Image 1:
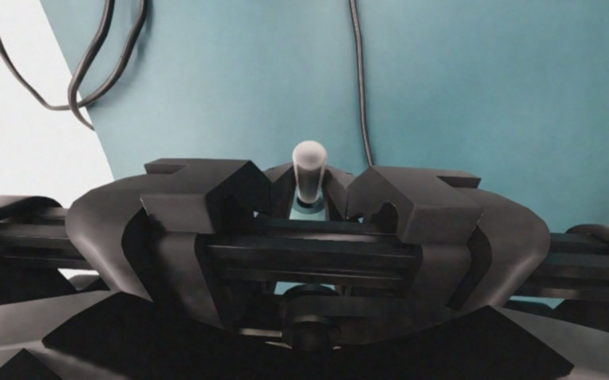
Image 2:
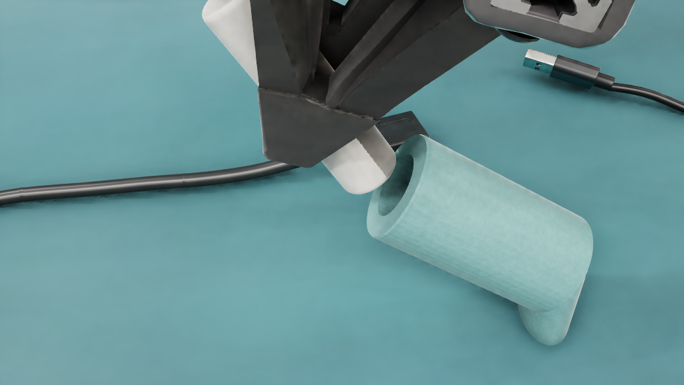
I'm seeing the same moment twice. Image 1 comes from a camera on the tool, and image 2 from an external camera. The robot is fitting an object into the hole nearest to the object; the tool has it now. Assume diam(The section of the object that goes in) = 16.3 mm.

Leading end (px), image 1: (308, 193)
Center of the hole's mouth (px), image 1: (307, 200)
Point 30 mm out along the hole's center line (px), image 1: (309, 169)
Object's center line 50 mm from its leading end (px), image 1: (310, 162)
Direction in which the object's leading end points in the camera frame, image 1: [0.00, 0.33, 0.94]
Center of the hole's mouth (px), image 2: (395, 185)
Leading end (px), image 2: (372, 173)
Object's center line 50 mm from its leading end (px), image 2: (253, 22)
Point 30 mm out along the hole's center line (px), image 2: (292, 135)
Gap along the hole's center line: 6.9 mm
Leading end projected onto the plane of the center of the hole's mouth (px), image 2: (394, 184)
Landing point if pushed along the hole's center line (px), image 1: (308, 200)
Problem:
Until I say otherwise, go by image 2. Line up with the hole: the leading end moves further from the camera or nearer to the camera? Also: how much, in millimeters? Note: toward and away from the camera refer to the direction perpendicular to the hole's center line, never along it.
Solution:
Nearer, 0.5 mm
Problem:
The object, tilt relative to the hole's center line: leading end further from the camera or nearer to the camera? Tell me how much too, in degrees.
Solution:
Further, 18 degrees
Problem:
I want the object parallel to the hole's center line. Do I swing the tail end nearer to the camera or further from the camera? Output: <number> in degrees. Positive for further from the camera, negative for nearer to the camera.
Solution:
18
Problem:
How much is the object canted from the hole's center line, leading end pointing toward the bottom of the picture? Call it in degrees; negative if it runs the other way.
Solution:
22
